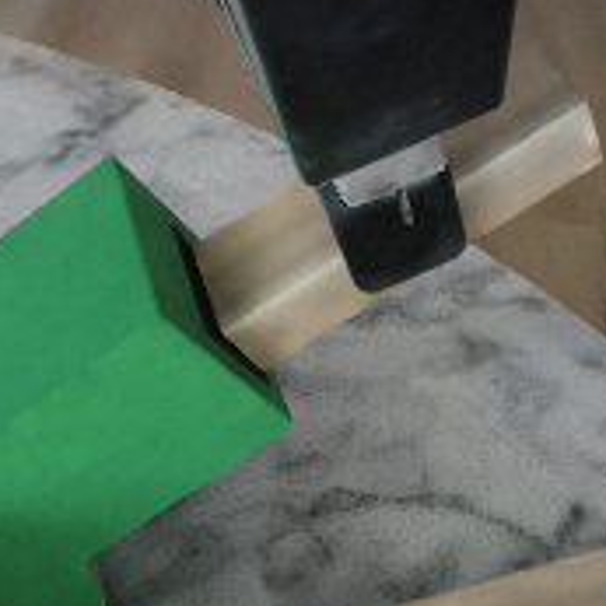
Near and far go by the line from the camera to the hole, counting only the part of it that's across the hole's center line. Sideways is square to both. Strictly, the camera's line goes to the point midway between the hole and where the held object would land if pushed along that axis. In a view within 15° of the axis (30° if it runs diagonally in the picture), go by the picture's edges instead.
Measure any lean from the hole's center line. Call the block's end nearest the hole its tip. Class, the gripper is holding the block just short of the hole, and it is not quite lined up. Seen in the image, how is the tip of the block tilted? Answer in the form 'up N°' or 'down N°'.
up 2°
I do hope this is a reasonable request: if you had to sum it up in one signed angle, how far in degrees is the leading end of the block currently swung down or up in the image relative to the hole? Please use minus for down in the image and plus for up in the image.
+2°
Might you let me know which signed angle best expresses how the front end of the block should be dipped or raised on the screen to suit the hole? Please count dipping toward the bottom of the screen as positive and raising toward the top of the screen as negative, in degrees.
+2°
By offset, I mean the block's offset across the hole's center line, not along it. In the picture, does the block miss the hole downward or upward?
It misses downward in the picture.
